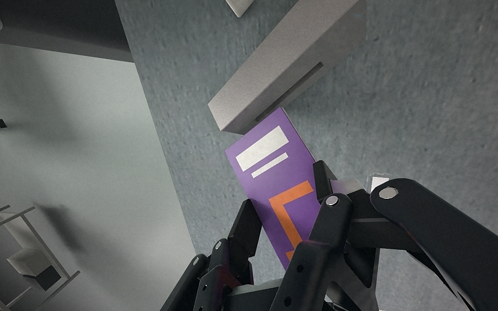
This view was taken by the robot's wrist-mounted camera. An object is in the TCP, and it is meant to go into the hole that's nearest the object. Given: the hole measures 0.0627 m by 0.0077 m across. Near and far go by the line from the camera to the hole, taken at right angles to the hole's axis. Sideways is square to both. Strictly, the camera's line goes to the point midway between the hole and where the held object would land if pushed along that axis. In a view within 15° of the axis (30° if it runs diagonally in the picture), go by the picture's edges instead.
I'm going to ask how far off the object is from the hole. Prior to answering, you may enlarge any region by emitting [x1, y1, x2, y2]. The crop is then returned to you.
[160, 20, 400, 260]
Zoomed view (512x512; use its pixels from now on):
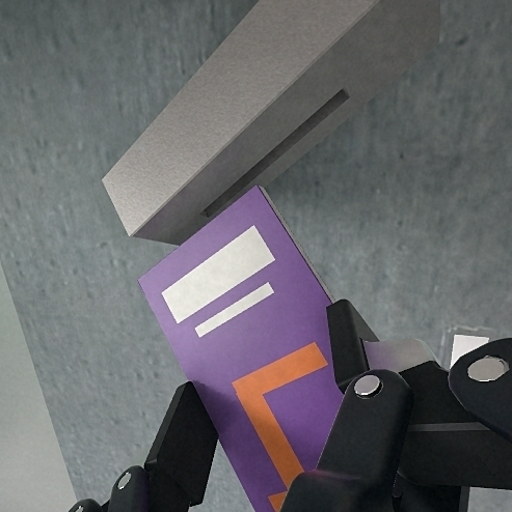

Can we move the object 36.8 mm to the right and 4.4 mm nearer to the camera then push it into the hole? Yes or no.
No. Tilt the object's tail end 6° nearer to the camera, pivoting on its leading end. Then make that move, and push it straight in.

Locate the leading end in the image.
(194, 237)

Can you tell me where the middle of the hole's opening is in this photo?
(267, 161)

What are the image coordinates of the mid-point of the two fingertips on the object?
(270, 358)

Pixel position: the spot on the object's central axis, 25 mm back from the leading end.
(226, 293)

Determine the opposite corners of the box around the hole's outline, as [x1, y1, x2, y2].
[198, 86, 349, 217]

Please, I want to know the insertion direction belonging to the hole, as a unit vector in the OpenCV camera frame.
[-0.44, -0.85, 0.30]

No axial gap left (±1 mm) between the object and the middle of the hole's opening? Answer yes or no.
no

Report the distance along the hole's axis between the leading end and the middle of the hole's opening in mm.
7.7 mm

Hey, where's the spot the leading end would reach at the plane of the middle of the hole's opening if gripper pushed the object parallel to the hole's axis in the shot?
(185, 221)

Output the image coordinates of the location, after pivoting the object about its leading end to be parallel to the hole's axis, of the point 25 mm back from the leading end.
(225, 292)
